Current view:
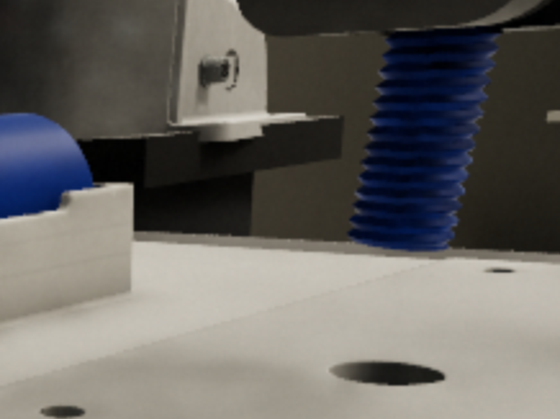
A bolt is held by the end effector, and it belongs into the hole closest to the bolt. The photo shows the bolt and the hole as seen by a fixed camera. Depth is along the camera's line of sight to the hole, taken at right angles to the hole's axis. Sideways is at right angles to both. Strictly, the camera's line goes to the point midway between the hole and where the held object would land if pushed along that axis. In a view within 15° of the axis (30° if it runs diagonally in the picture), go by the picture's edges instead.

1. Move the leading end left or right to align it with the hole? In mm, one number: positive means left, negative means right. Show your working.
Leading end at [397, 242], hole at [385, 372]
Gap along the axis ≈ 12.0 mm
Pushed straight in, it lands at [385, 371]
Its miss has a component of 0.4 px right
Scale that way ≈ 12.88 px/mm
Offset = 0.4 / 12.88 = 0.0 mm
Answer: 0.0

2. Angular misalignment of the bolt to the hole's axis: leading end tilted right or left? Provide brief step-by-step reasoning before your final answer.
Leading end at [397, 242]
10 mm back along its center line: [422, 127]
If it were straight, that would be at [408, 127]
The difference has a component of 14.5 px right
At about 13.97 px/mm, that's 14.5 / 13.97 = 1.0 mm
Its top leans asin(1.0 / 10) = 6° that way, so its leading end points left
Answer: Left
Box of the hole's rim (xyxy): [329, 360, 443, 384]
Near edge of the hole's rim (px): [384, 384]
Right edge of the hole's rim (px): [444, 375]
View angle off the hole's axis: 76°
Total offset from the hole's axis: 0.1 mm
